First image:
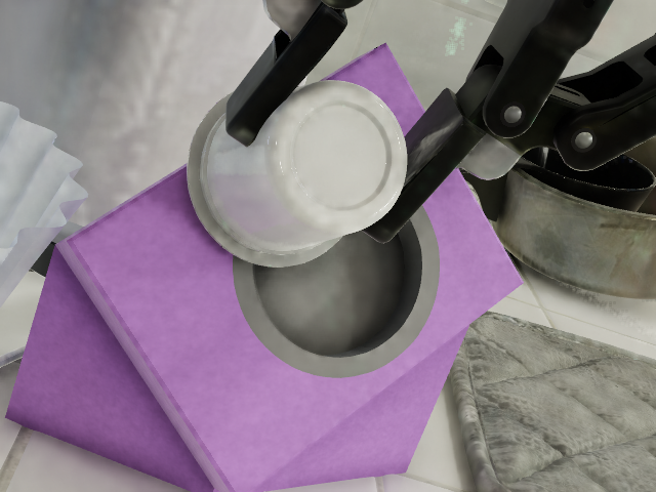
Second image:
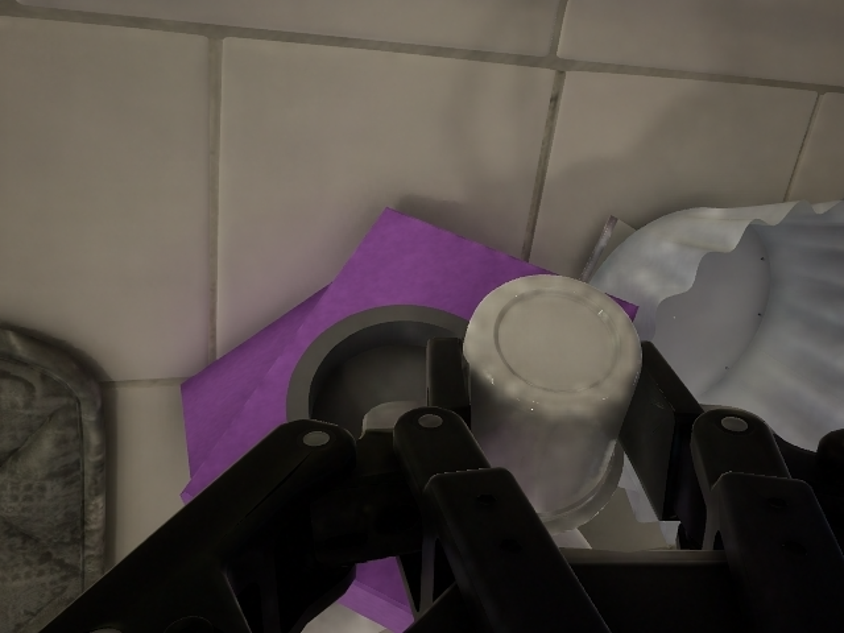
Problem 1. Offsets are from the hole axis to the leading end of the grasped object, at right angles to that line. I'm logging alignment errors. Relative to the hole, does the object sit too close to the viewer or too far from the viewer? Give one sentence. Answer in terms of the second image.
It sits too close to the viewer.

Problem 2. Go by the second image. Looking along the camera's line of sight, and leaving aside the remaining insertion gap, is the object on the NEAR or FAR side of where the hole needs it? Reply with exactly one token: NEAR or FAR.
NEAR

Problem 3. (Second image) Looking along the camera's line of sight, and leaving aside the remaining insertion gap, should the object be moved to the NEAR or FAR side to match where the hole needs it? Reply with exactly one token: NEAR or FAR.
FAR

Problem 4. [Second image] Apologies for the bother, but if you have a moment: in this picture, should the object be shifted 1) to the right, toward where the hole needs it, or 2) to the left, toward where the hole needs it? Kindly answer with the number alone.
2

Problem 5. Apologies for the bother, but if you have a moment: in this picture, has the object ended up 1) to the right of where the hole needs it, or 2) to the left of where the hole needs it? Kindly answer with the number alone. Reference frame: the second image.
1
